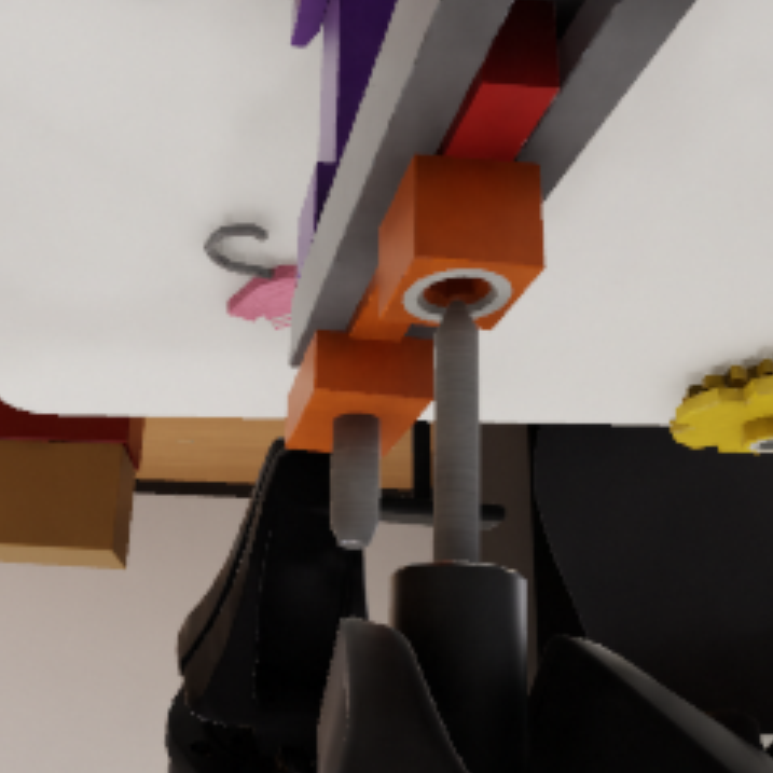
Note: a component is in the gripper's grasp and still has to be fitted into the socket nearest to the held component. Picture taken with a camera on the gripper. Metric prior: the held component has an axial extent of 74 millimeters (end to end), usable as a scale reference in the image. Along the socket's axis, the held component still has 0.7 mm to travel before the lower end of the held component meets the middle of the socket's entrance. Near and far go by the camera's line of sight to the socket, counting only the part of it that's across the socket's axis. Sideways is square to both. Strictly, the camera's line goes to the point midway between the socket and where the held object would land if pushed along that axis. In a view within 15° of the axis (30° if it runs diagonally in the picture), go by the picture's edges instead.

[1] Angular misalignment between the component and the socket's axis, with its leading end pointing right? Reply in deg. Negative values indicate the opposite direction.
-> 1
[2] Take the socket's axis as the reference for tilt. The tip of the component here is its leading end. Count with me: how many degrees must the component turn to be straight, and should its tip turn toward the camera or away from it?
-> 4 degrees, away from the camera.
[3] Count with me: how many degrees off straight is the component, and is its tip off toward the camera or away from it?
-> 4 degrees, toward the camera.
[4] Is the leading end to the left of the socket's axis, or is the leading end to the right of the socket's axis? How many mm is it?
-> 0 mm
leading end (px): (456, 301)
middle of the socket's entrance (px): (456, 297)
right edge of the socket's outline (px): (493, 293)
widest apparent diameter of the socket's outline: 74 px
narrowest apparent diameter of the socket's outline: 35 px
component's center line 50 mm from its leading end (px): (455, 644)
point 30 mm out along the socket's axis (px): (459, 490)
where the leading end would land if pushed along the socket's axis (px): (456, 297)
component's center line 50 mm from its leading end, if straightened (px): (463, 642)
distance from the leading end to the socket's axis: 0 mm
